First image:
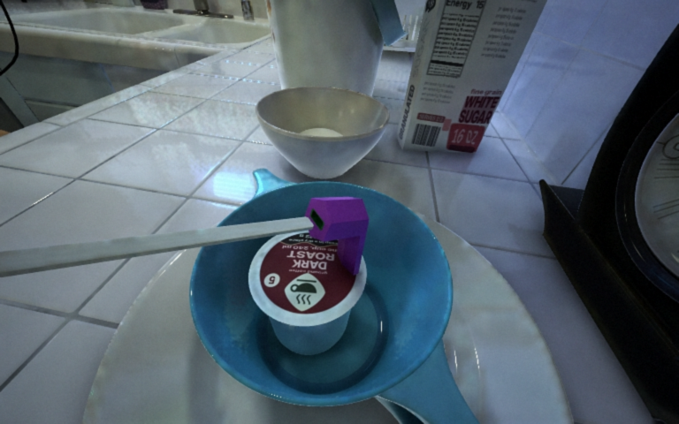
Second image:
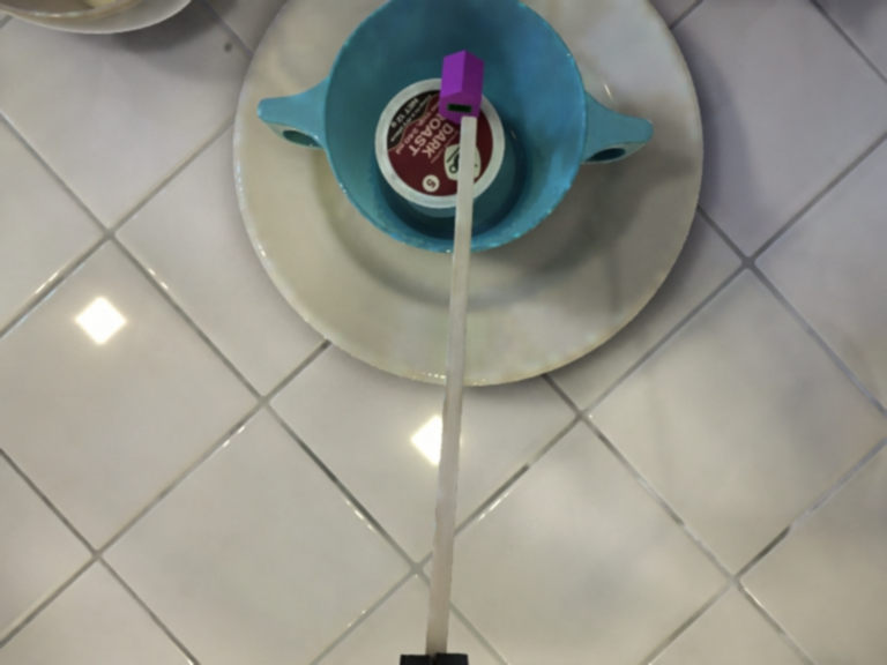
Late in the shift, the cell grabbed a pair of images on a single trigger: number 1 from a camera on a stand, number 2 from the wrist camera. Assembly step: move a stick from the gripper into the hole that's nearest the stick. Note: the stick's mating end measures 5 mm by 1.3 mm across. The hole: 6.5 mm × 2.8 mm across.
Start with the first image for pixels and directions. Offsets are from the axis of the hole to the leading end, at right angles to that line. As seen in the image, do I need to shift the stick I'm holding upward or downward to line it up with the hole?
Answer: upward

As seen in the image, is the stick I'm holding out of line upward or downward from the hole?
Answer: downward

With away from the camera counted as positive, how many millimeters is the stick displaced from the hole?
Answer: -3.7 mm
